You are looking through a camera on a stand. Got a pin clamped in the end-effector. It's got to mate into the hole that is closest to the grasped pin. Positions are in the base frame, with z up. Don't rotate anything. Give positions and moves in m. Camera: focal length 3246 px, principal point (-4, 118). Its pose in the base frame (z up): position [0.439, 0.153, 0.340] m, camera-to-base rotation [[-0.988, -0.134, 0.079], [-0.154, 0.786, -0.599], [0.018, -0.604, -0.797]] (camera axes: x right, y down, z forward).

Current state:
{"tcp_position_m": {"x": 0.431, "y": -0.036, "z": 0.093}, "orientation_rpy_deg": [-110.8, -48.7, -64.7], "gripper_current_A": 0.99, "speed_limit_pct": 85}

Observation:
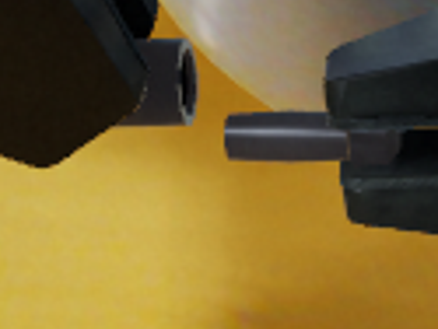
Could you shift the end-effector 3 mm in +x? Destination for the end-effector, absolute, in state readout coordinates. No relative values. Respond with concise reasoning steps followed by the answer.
Now at {"x": 0.431, "y": -0.036, "z": 0.093}
Move by {"x": 0.003, "y": 0.000, "z": 0.000}
x: 0.431 + 0.003 = 0.434
y: -0.036 + 0.000 = -0.036
z: 0.093 + 0.000 = 0.093
Answer: {"x": 0.434, "y": -0.036, "z": 0.093}
